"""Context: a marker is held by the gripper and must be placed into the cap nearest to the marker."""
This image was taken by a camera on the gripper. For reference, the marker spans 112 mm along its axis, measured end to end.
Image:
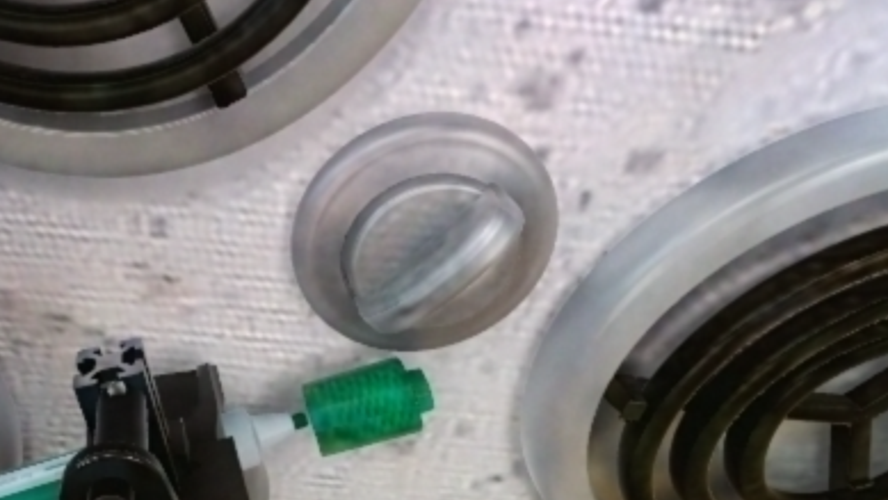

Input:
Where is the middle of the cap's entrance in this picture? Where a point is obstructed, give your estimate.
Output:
(310, 420)

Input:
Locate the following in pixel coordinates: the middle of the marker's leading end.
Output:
(306, 418)

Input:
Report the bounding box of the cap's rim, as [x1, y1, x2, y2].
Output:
[301, 390, 319, 450]

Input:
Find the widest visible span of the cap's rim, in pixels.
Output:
62 px

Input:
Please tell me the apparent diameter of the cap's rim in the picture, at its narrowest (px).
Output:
1 px

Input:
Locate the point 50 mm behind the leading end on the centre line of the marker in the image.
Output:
(100, 482)

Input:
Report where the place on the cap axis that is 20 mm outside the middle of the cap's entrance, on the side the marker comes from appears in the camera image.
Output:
(228, 443)

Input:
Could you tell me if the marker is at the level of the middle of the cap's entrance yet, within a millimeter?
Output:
yes

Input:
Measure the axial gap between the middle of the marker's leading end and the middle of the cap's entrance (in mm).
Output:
0.9 mm

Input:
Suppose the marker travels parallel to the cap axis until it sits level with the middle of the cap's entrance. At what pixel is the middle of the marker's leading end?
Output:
(310, 417)

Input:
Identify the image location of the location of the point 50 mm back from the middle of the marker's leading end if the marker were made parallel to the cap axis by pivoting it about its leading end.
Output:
(107, 473)

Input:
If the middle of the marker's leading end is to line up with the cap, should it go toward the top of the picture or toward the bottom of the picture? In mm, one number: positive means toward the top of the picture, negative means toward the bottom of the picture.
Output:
-0.7

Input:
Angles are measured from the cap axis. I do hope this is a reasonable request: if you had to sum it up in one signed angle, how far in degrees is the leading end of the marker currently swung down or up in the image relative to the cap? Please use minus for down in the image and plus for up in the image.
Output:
+2°

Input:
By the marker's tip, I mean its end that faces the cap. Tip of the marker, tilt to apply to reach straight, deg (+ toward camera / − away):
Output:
11°
